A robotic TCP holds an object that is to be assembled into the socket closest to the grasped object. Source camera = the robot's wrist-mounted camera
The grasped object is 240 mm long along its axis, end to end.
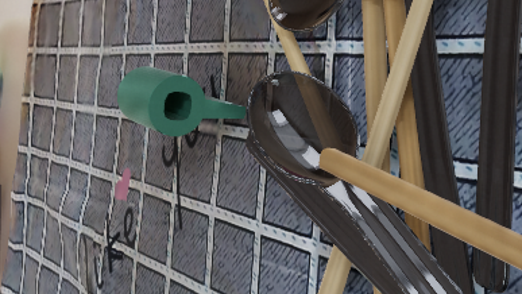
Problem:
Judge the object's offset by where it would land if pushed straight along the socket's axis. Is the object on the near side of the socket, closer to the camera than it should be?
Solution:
No
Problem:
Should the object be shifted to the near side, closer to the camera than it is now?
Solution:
Yes
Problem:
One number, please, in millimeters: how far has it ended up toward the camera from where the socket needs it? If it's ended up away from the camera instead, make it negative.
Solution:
-2.7 mm
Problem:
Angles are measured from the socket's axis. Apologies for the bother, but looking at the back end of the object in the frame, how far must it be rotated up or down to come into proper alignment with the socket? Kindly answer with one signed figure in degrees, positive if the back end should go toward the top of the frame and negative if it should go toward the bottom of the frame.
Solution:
+4°
